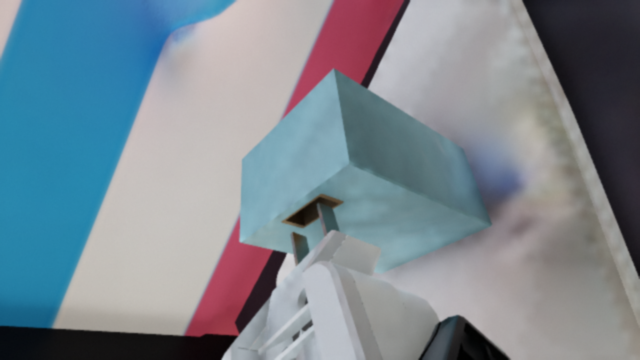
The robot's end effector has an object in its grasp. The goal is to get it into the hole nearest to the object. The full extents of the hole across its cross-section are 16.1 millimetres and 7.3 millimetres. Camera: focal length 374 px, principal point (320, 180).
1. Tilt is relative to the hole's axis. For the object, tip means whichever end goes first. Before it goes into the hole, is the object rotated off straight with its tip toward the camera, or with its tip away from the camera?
It's rotated with its tip away from the camera.

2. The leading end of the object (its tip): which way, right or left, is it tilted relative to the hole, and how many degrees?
Left, 6°

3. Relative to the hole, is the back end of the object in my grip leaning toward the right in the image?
Yes

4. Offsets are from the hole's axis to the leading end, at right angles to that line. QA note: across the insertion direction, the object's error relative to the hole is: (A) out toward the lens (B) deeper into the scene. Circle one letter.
A

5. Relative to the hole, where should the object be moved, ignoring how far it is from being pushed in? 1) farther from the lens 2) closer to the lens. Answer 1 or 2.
1
